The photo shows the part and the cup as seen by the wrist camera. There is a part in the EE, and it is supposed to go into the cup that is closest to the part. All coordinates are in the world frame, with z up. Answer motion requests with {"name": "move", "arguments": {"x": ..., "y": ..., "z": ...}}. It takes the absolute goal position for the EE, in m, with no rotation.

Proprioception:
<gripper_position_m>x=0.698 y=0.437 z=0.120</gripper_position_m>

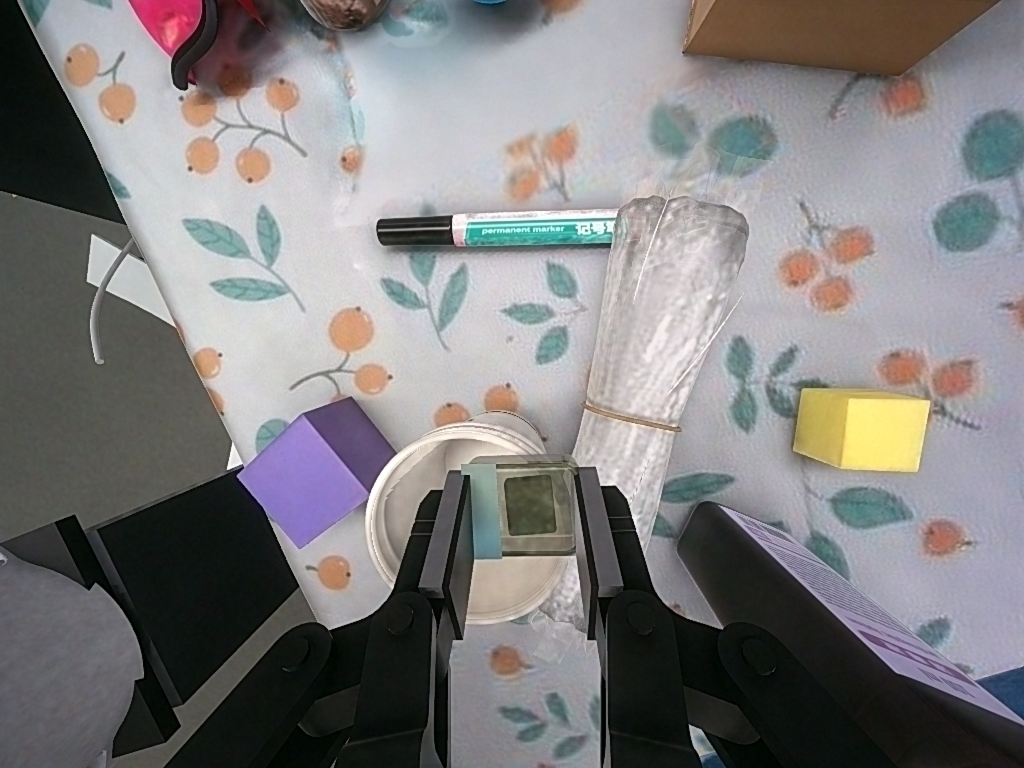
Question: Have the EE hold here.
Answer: {"name": "move", "arguments": {"x": 0.698, "y": 0.437, "z": 0.120}}
